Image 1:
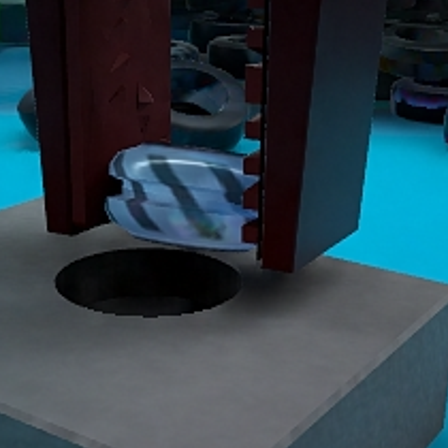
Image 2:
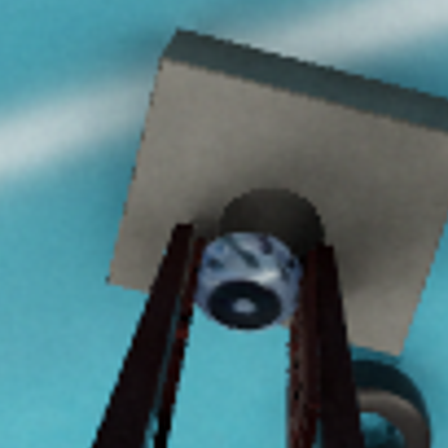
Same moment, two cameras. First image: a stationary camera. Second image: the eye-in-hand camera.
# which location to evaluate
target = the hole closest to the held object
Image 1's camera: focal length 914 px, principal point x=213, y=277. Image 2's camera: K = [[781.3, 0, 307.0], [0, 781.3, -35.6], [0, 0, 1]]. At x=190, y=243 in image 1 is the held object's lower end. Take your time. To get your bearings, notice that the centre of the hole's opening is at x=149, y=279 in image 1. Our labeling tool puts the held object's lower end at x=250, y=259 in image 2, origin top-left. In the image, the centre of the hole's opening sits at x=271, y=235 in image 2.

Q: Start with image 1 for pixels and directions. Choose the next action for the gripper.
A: Swing the held object's tail end 7° left and 15° toward the camera, pivoting on its leading end. Move the held object 5.2 mm left and 1.6 mm toward the camera. Then guide it straight in.
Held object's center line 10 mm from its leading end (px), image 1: x=200, y=165
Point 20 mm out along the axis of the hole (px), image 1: x=149, y=123
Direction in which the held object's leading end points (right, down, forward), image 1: [-0.13, 0.99, 0.11]
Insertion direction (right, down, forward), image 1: [-0.03, 0.93, 0.36]
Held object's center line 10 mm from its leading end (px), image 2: x=245, y=298
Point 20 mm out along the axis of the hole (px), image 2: x=264, y=291
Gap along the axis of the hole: 4.3 mm
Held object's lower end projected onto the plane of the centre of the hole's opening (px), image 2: x=252, y=248
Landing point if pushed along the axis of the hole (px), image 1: x=189, y=275
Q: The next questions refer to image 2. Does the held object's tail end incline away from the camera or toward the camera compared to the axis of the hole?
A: Away
